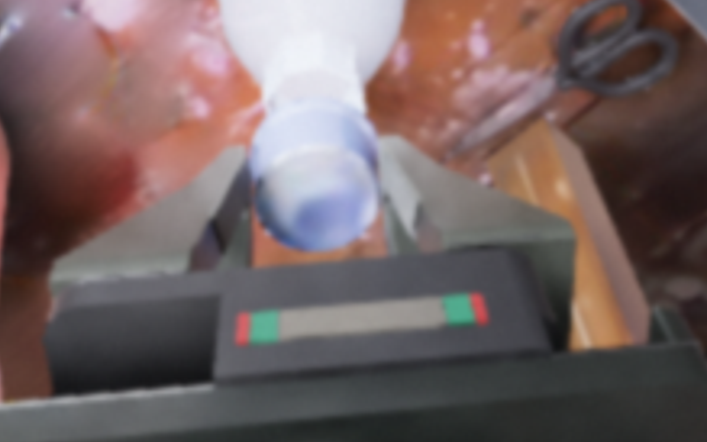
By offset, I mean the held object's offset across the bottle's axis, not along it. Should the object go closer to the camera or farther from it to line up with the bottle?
Closer
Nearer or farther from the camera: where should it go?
nearer
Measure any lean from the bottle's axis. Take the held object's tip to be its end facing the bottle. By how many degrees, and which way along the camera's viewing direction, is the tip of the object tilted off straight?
6° away from the camera
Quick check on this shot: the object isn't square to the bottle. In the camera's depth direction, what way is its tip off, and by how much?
Away from the camera, 6°
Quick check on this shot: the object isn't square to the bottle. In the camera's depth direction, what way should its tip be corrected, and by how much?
Toward the camera, 6°
